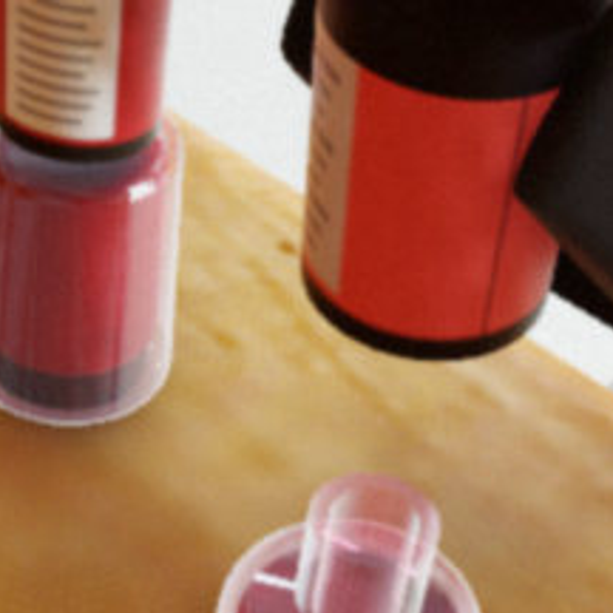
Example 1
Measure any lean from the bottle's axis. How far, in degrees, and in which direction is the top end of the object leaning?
3° to the left
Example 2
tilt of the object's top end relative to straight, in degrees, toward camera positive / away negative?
+4°
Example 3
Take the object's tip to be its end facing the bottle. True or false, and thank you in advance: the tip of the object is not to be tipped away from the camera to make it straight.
True
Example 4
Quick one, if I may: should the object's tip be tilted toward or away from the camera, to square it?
Toward
